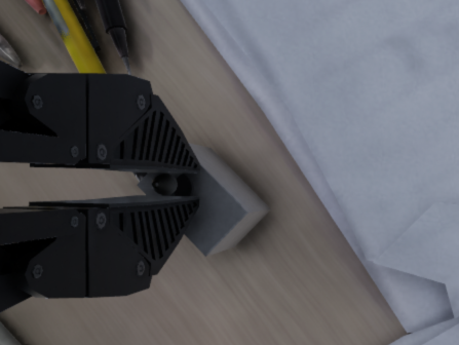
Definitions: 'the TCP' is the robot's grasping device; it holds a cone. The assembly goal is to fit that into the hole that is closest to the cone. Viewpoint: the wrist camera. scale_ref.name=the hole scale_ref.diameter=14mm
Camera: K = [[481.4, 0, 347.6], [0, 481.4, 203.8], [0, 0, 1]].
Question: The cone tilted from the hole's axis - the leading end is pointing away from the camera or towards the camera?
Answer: Away
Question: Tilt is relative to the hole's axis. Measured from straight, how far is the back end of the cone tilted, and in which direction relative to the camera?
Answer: 16°, toward the camera
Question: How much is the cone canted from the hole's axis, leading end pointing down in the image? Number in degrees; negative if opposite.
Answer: -1
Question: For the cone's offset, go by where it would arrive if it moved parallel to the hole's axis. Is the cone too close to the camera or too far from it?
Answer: Too far
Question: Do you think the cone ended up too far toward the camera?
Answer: No
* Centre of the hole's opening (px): (175, 188)
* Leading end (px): (165, 184)
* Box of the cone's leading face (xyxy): [154, 173, 177, 195]
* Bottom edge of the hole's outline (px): (175, 204)
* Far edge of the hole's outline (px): (160, 187)
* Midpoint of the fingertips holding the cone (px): (167, 184)
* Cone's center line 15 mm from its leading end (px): (158, 184)
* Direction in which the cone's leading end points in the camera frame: [-0.17, -0.04, 0.98]
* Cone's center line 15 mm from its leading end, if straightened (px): (147, 184)
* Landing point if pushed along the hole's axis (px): (167, 184)
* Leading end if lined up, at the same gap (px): (174, 188)
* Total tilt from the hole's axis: 16°
